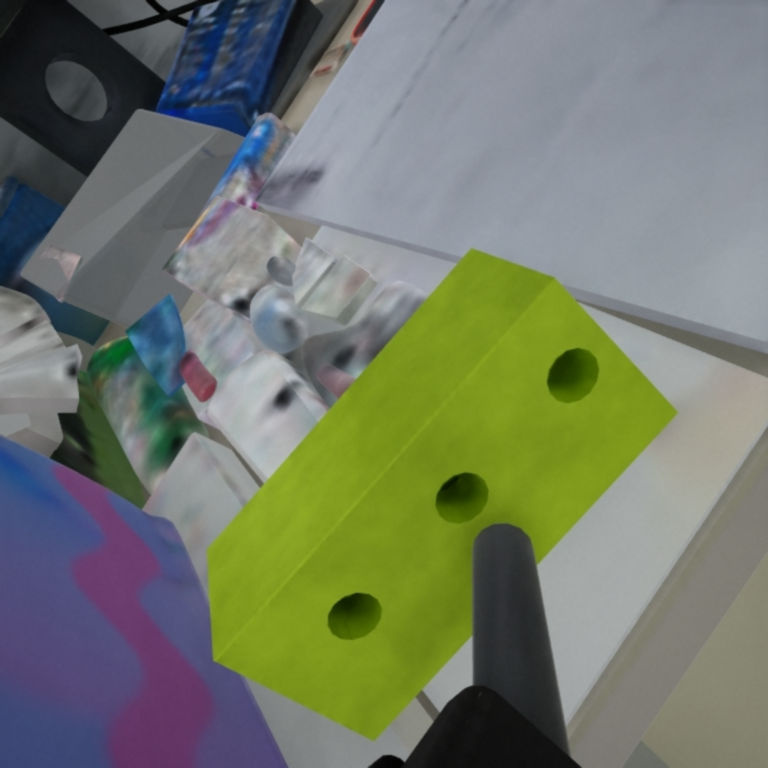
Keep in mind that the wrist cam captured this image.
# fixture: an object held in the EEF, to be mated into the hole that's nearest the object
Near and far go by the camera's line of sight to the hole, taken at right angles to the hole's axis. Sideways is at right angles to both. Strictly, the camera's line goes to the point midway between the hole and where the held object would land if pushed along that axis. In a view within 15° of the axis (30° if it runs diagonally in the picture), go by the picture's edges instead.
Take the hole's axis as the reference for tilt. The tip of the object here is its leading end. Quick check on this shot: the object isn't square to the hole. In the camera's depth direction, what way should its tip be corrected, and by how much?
Toward the camera, 17°
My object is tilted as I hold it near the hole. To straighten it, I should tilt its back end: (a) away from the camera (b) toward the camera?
a
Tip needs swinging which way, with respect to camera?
Toward the camera.
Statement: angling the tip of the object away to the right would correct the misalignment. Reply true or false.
false
